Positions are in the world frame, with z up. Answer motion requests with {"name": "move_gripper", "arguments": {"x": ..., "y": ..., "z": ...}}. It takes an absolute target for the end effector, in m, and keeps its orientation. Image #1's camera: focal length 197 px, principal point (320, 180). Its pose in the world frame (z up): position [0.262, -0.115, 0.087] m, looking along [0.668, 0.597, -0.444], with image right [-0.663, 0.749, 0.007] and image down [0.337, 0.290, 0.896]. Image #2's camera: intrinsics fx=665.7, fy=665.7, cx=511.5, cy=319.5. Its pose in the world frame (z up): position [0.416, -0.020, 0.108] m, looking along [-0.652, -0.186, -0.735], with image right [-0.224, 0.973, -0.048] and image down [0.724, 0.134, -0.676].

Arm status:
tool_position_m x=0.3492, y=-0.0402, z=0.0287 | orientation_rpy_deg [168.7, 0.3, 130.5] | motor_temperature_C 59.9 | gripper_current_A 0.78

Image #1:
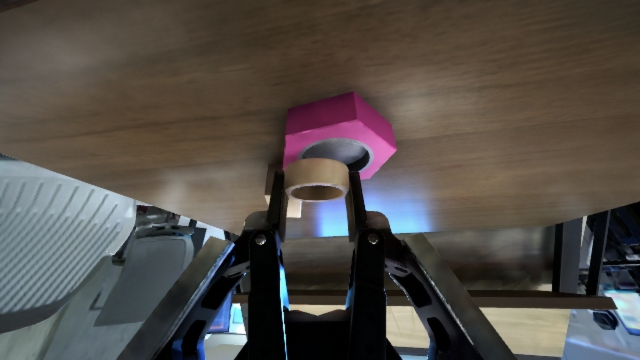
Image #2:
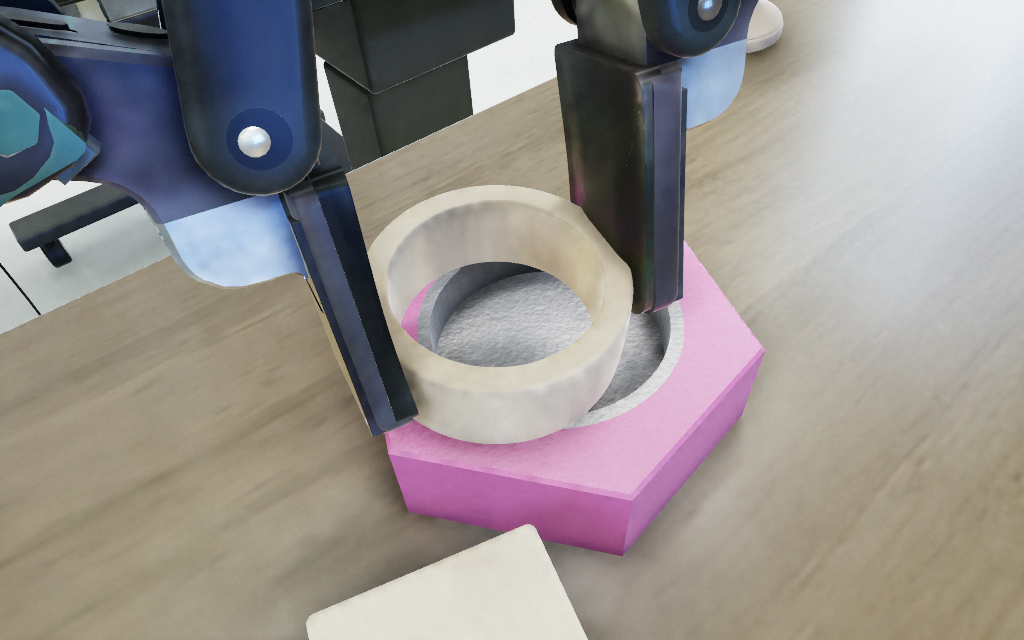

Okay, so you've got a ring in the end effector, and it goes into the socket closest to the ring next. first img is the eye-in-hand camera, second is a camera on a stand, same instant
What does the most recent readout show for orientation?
[168.7, 0.3, 130.5]
